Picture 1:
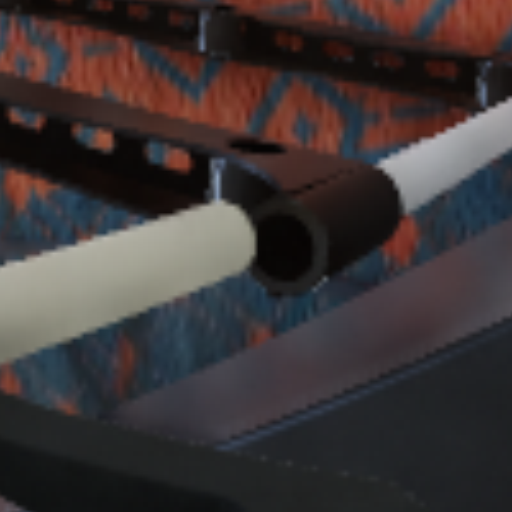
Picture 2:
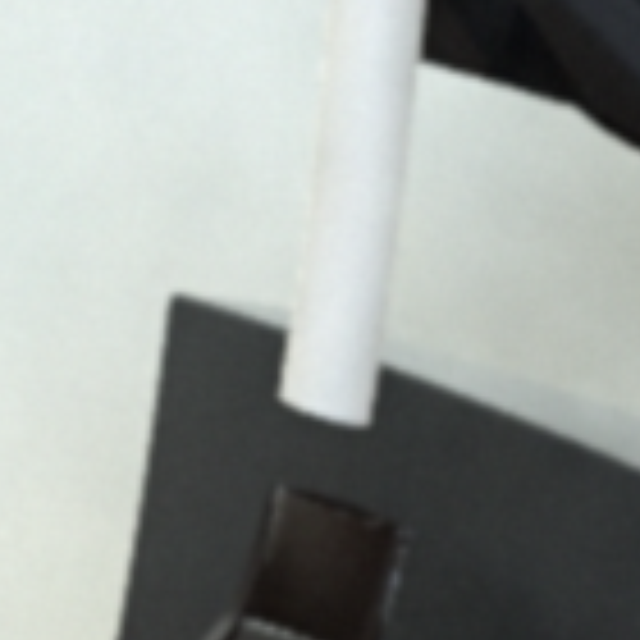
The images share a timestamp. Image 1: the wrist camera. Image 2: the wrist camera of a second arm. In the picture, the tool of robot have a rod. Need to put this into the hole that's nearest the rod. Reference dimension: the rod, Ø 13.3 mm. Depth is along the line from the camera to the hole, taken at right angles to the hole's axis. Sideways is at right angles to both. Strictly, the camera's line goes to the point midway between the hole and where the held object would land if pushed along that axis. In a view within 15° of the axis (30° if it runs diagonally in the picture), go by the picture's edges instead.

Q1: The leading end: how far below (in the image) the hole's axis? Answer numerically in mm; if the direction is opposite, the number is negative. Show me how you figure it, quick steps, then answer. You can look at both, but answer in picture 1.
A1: Leading end at (224, 237), hole at (282, 247)
Gap along the axis ≈ 14.0 mm
Pushed straight in, it lands at (263, 220)
Its miss has a component of 32.1 px up in the image
Scale that way ≈ 5.29 px/mm
Offset = 32.1 / 5.29 = 6.1 mm
Answer: -6.1

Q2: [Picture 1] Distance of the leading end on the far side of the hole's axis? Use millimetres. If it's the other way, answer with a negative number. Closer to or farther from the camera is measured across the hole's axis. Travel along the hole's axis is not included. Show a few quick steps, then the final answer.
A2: Picture 1: leading end at (224, 237), hole at (282, 247)
Picture 2: leading end at (324, 409), hole at (339, 506)
Let g be the gap along the axis, d the offset away from picture 1's camera, and s the offset downward in picture 1
s ≈ -6.1 mm
In picture 1 it looks 8.4 mm out along the axis: 0.54 g + 0.84 d + 0.02 s = 8.4
In picture 2 it looks 13.4 mm out along the axis: 0.99 g - 0.1 d + 0.06 s = 13.4
Solving: g = 14.0 mm, d = 1.1 mm
Answer: 1.1

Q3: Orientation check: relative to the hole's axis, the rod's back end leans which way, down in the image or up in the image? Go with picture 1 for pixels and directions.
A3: up

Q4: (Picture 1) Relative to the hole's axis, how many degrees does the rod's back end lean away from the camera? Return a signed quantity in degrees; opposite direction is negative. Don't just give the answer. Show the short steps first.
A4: Leading end at (224, 237)
50 mm back along its center line: (13, 310)
If it were straight, that would be at (35, 315)
The difference has a component of 18.8 px away from the camera
At about 4.81 px/mm, that's 18.8 / 4.81 = 3.9 mm
Its back end leans asin(3.9 / 50) = 4° that way, so its leading end points towards the camera
Answer: 4
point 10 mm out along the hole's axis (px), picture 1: (255, 260)
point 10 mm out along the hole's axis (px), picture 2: (350, 442)
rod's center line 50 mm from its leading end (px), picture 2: (369, 75)
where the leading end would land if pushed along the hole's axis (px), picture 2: (309, 500)
